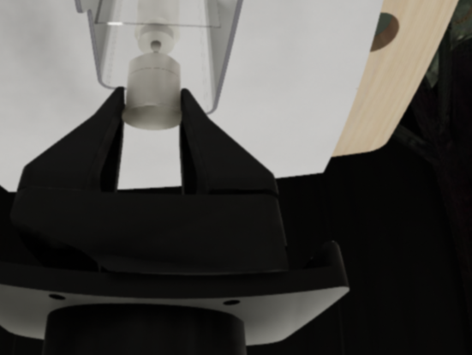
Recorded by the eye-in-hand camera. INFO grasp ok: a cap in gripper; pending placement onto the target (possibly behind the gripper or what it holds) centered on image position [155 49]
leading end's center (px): (154, 66)
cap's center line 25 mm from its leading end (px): (152, 116)
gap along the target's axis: 19.2 mm
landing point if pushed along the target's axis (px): (155, 37)
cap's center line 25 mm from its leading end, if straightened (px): (152, 111)
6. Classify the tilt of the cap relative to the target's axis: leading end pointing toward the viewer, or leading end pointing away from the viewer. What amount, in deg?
toward, 10°
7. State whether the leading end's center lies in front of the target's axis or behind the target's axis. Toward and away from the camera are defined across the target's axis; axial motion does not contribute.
in front
